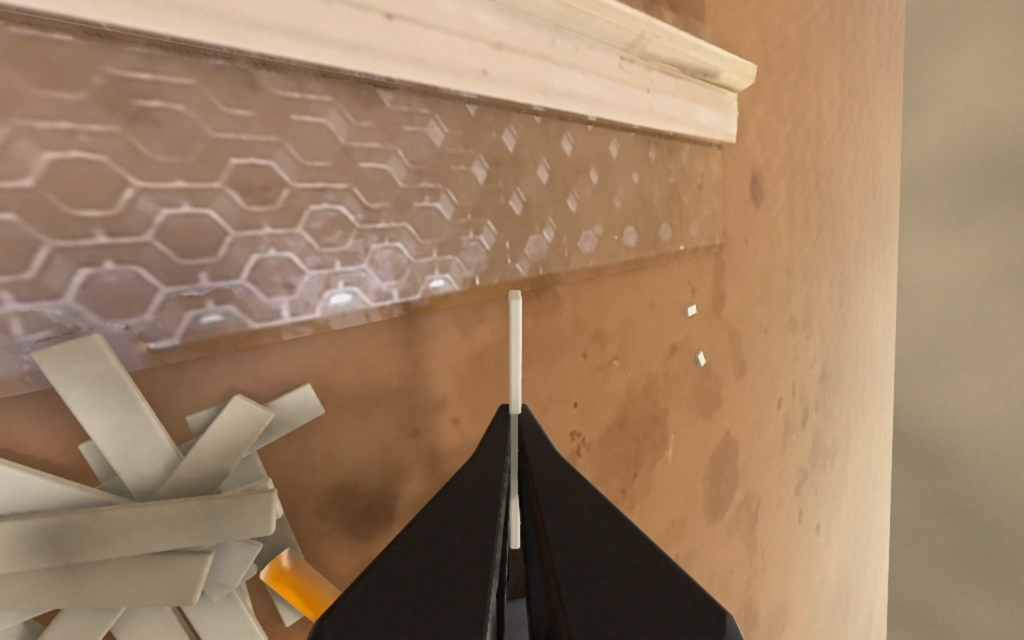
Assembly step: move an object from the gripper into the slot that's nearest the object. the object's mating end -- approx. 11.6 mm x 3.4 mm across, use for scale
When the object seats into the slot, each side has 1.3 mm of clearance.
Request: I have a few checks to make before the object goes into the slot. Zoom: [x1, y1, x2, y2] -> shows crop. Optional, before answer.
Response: [390, 410, 600, 620]
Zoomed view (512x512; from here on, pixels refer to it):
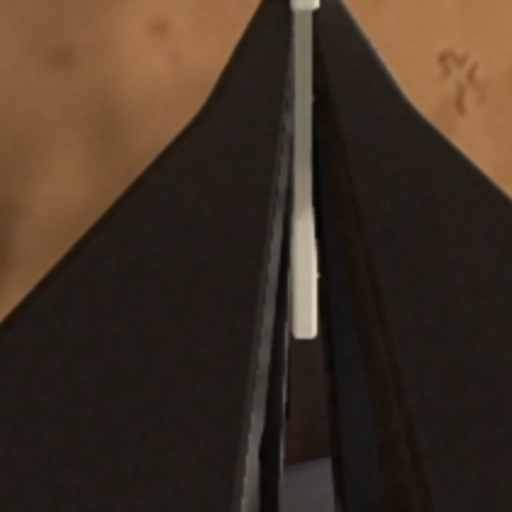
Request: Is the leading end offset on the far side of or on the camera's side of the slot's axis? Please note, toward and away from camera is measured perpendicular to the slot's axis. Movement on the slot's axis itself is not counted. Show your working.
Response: Leading end at [303, 303], slot at [268, 376]
Gap along the axis ≈ 1.5 mm
Pushed straight in, it lands at [306, 311]
Its miss has a component of 43.4 px away from the camera
Scale that way ≈ 6.0 px/mm
Offset = 43.4 / 6.0 = 7.2 mm
Final answer: Far side
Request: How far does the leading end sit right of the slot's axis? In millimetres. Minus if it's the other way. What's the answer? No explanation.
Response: 7.6
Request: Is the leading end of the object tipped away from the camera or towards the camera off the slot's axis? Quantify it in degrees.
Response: Away, 9°
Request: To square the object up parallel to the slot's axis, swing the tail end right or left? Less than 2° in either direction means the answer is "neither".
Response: Left
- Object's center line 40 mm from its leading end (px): [304, 66]
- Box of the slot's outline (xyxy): [244, 326, 289, 433]
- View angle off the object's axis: 40°
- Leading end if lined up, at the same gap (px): [265, 368]
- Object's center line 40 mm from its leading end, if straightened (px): [229, 60]
